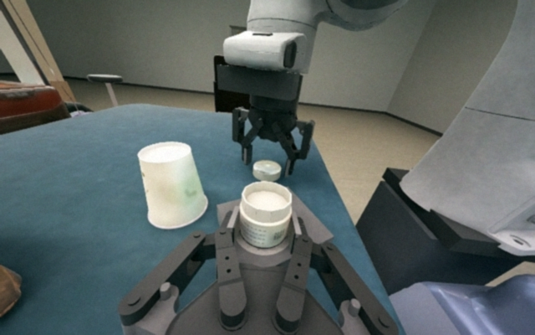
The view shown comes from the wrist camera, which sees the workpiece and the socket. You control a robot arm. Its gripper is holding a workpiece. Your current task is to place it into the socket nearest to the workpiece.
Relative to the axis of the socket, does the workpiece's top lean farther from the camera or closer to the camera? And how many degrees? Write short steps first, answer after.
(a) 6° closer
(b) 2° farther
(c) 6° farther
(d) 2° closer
Leading end at (263, 228)
30 mm back along its center line: (266, 205)
If it were straight, that would be at (266, 208)
The difference has a component of 2.2 px farther from the camera
At about 0.74 px/mm, that's 2.2 / 0.74 = 3.0 mm
Its top leans asin(3.0 / 30) = 6° that way, so its leading end points closer to the camera
Answer: c
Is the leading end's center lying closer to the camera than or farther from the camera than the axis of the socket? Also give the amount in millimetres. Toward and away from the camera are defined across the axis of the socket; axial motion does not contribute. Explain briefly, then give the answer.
Leading end at (263, 228), socket at (263, 225)
Gap along the axis ≈ 2.9 mm
Pushed straight in, it lands at (263, 230)
Its miss has a component of 4.3 px closer to the camera
Scale that way ≈ 0.77 px/mm
Offset = 4.3 / 0.77 = 5.6 mm
Answer: 5.6 mm closer
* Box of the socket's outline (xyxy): [238, 208, 287, 248]
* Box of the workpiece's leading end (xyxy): [240, 212, 286, 248]
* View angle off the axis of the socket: 39°
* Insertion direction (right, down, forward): [-0.10, 0.85, 0.52]
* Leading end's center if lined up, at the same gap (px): (263, 224)
